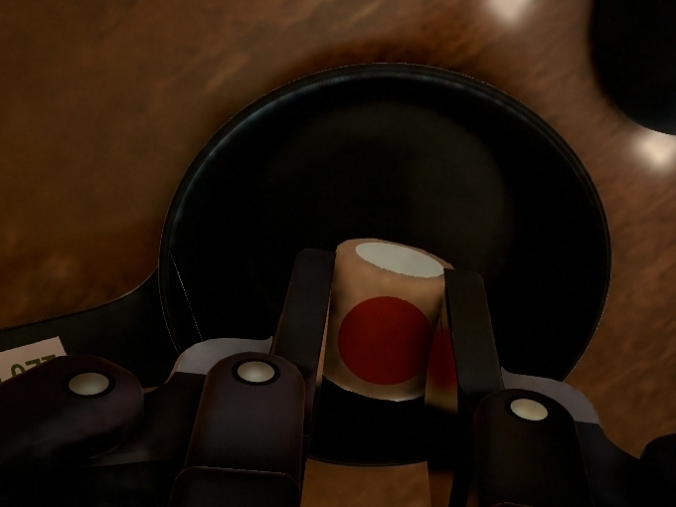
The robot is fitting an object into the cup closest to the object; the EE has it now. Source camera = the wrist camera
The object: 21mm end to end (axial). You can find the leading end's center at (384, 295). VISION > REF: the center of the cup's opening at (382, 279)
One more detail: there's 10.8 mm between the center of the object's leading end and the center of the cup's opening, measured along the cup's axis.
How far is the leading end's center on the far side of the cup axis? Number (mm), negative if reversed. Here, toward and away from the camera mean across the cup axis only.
-0.7

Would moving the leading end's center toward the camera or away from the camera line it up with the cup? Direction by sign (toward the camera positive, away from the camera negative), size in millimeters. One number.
-0.7

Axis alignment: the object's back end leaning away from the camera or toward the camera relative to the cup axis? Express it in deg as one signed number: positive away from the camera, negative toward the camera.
0
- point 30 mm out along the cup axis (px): (385, 340)
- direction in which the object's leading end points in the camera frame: [0.04, -0.31, 0.95]
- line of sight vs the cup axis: 19 degrees
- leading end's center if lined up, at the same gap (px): (383, 299)
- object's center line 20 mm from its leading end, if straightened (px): (386, 338)
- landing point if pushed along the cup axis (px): (383, 276)
